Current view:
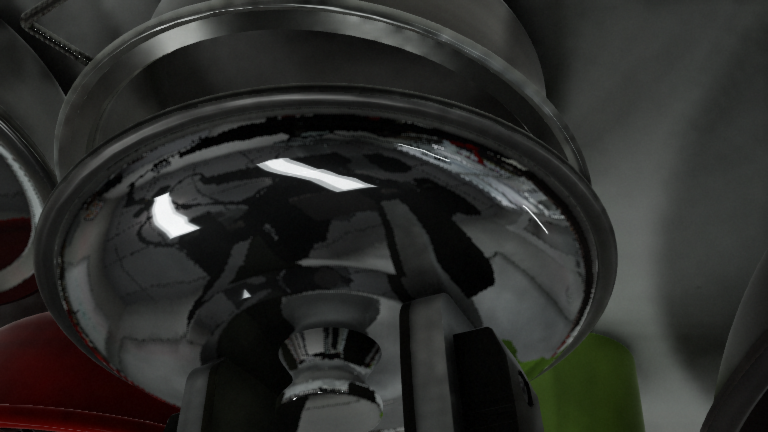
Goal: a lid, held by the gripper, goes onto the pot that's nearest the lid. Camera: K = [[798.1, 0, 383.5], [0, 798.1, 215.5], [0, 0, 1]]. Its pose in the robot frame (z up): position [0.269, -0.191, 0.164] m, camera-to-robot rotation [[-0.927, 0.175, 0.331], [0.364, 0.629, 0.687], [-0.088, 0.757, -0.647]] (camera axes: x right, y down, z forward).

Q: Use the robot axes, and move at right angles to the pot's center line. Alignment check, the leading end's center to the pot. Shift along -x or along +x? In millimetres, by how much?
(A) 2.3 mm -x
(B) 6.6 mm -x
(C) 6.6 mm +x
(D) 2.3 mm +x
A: C
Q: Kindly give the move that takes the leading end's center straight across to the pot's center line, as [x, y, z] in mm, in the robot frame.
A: [6.6, 3.9, 0.0]
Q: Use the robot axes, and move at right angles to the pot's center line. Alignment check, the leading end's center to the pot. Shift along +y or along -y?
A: +y
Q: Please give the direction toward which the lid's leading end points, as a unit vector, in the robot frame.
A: [0.10, -0.05, -0.99]
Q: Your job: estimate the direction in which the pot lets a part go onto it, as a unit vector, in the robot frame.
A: [0.00, 0.00, -1.00]
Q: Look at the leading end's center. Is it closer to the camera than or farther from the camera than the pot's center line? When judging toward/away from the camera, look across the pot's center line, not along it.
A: Closer
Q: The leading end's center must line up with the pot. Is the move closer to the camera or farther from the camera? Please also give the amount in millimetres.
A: Farther, 6.7 mm
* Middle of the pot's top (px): (322, 223)
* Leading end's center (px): (331, 294)
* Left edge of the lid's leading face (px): (39, 273)
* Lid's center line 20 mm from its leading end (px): (329, 401)
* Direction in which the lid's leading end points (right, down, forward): [-0.02, -0.77, 0.64]
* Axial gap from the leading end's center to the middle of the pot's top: 20.5 mm
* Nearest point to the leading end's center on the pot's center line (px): (306, 311)
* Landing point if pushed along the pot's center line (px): (345, 204)
